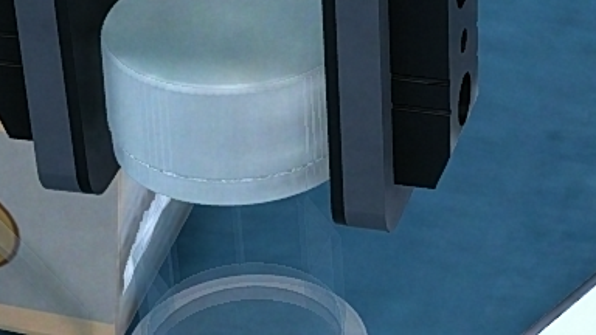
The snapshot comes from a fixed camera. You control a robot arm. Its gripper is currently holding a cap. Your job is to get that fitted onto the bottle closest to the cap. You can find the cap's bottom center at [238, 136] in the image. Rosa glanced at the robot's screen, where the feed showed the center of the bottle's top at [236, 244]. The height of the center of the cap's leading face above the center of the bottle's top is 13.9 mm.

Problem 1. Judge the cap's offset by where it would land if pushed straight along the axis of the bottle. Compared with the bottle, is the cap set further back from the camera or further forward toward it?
Further back
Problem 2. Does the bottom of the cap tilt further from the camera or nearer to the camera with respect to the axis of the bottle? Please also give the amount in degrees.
nearer, 3°
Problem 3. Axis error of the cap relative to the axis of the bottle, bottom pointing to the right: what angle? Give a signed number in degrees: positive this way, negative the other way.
-1
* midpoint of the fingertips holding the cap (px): [235, 128]
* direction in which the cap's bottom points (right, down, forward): [0.02, 0.87, 0.50]
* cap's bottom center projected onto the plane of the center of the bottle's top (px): [246, 227]
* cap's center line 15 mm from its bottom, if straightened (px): [229, 34]
